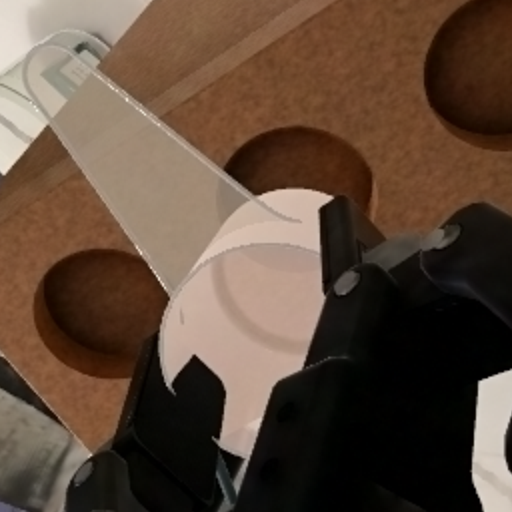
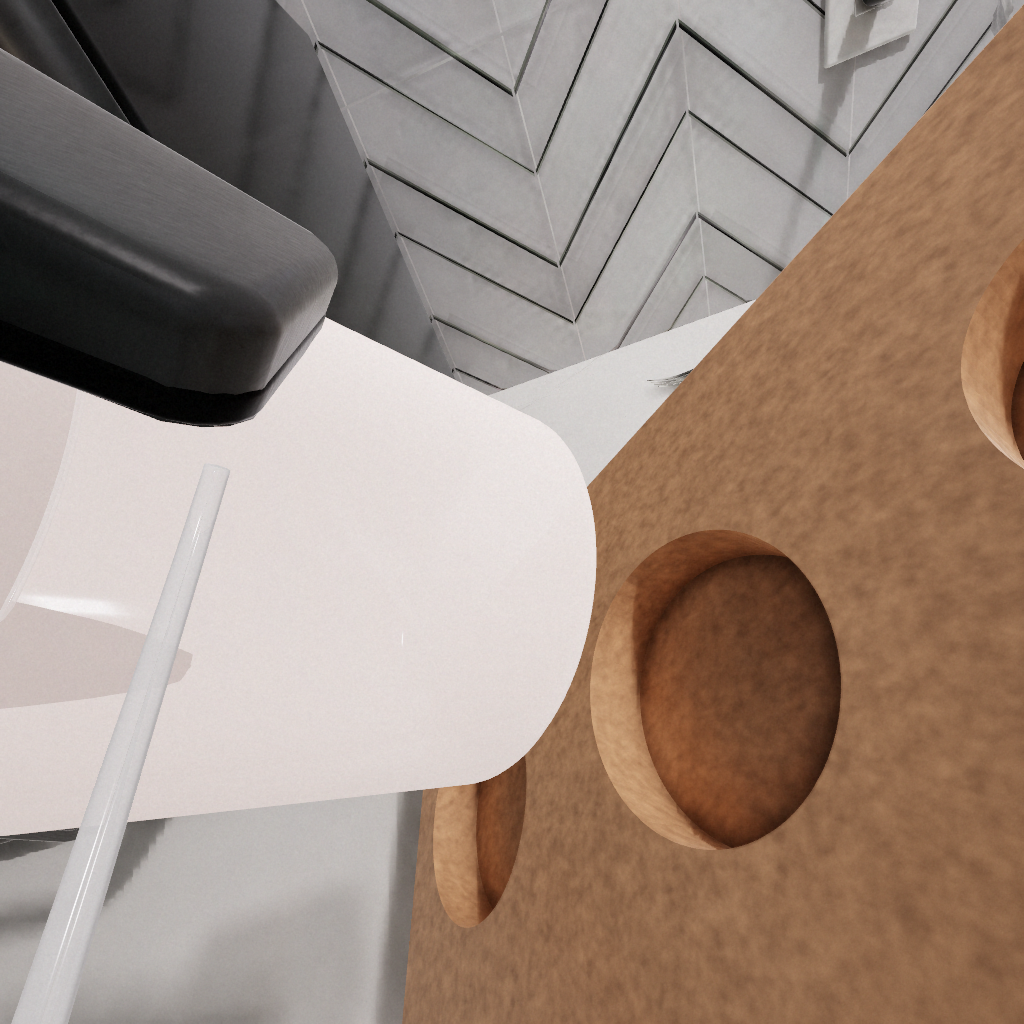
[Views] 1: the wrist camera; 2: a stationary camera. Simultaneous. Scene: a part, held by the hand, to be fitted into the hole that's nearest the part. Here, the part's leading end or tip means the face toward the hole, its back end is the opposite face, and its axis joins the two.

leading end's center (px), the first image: (298, 269)
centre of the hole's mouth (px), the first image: (296, 201)
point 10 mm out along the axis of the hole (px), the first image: (296, 216)
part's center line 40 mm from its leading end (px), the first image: (280, 339)
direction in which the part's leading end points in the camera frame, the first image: [0.18, -0.19, 0.97]
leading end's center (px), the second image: (487, 587)
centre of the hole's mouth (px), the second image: (683, 668)
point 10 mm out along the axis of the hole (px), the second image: (635, 653)
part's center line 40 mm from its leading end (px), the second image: (93, 512)
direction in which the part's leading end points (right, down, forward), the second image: [0.82, 0.24, 0.51]
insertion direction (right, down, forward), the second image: [0.86, 0.36, 0.38]
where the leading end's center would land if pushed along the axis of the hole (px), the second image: (686, 654)
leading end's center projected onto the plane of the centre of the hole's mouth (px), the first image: (295, 208)

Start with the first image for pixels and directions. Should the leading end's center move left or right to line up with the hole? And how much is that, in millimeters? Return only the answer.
right, 0.2 mm

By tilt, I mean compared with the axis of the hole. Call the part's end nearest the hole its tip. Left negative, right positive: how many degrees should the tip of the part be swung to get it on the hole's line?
-6°

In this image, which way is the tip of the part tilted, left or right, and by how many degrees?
Right, 6 degrees

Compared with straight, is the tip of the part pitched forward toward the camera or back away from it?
The tip is pitched back away from the camera.

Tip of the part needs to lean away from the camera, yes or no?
No

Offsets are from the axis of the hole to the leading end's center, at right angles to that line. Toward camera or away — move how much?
2.2 mm toward the camera.

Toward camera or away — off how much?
2.2 mm away from the camera.

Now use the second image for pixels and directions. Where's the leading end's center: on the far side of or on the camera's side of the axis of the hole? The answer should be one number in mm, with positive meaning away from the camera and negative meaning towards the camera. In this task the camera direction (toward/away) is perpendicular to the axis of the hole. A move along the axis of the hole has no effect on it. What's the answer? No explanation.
+0.1
